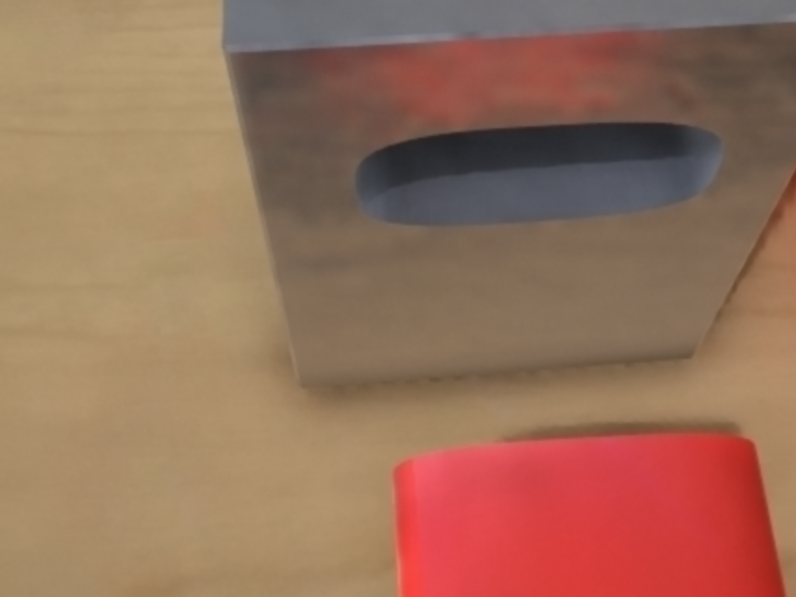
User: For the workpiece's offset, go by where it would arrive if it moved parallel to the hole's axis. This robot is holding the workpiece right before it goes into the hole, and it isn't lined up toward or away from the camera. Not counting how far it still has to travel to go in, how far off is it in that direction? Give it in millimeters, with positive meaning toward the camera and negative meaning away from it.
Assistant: -9.8 mm
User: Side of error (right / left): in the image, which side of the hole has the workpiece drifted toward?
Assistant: Left
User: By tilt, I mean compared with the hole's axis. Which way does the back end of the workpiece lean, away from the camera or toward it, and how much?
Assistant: Toward the camera, 2.2 degrees.
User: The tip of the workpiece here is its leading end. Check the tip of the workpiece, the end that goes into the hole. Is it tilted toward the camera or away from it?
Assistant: Away from it
